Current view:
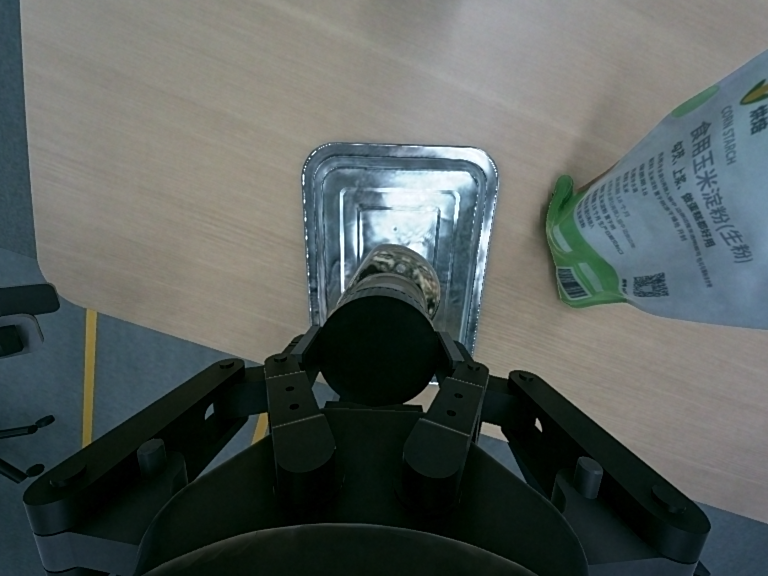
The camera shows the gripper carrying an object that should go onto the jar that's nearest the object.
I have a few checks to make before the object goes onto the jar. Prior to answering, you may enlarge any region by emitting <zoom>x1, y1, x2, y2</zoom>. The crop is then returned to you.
<zoom>260, 200, 470, 410</zoom>
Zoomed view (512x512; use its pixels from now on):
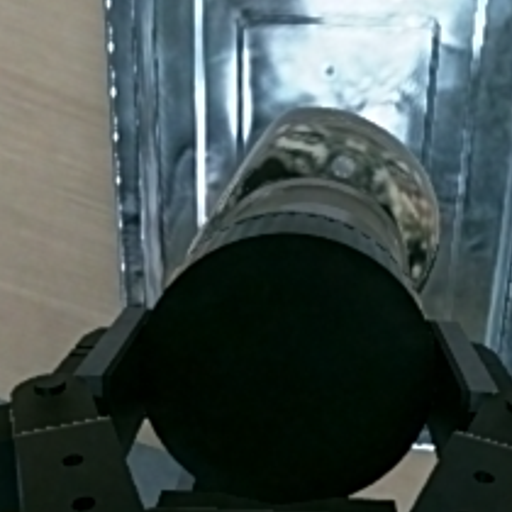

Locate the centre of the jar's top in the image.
(306, 294)

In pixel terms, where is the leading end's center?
(290, 340)

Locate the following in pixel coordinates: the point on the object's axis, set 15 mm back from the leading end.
(288, 369)

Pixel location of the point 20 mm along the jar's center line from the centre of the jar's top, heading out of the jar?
(304, 327)

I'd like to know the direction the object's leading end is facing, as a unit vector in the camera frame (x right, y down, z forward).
[0.01, -0.22, 0.97]

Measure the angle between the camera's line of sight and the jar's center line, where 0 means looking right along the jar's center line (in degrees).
24.7°

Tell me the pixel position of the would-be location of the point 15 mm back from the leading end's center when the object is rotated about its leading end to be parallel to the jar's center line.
(287, 374)

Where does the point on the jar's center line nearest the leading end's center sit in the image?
(303, 353)

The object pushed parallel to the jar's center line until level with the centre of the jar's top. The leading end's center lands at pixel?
(295, 283)

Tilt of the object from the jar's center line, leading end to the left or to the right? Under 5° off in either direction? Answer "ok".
ok

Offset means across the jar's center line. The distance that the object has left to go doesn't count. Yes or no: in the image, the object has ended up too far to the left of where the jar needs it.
Yes

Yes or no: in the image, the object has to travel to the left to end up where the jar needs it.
No

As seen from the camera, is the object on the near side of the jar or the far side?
near

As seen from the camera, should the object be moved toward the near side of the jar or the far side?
far

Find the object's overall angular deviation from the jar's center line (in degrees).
4.9°
